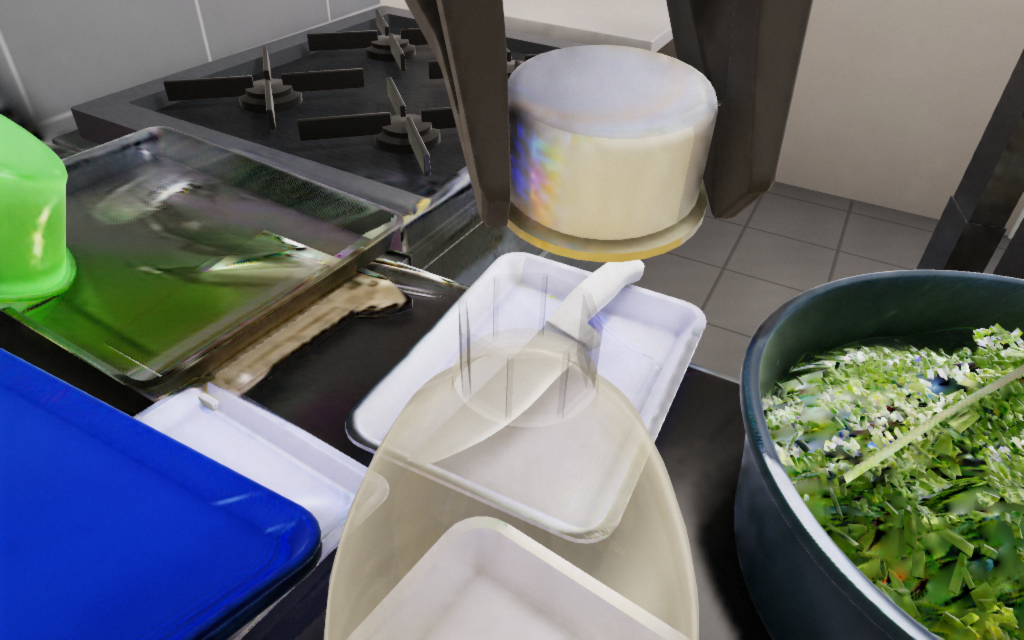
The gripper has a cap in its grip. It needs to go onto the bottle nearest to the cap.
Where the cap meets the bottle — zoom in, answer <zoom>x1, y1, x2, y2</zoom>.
<zoom>380, 0, 840, 460</zoom>
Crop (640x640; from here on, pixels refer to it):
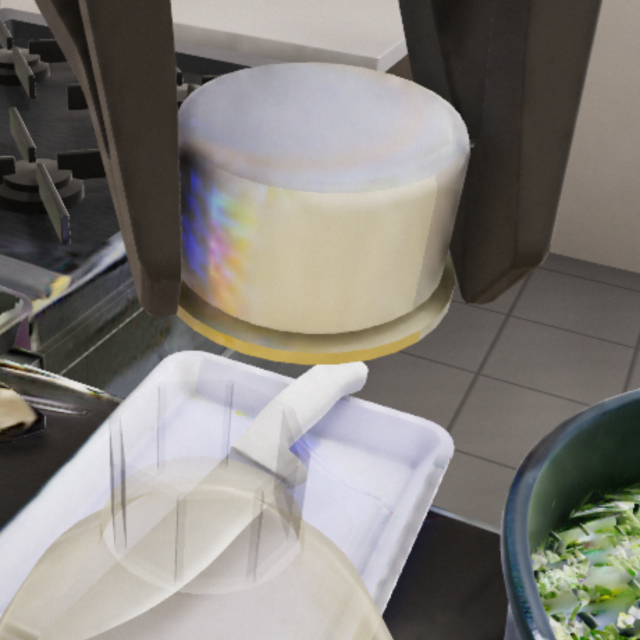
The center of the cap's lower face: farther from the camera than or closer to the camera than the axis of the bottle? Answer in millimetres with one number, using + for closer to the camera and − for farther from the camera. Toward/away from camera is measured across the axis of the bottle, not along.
-3
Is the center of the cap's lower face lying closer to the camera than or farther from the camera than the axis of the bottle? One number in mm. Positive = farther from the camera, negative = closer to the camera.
3
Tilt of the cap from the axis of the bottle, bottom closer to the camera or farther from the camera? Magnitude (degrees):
6° farther
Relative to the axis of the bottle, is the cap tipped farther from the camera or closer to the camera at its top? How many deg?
6° closer
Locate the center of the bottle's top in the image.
(208, 434)
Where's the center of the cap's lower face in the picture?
(303, 272)
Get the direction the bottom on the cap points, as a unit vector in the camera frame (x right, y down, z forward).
[-0.01, 0.72, 0.70]
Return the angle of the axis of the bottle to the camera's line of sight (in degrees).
53
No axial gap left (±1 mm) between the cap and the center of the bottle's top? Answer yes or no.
No
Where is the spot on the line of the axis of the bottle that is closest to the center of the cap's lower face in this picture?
(217, 280)
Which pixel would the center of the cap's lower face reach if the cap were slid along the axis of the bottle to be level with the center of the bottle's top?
(285, 424)
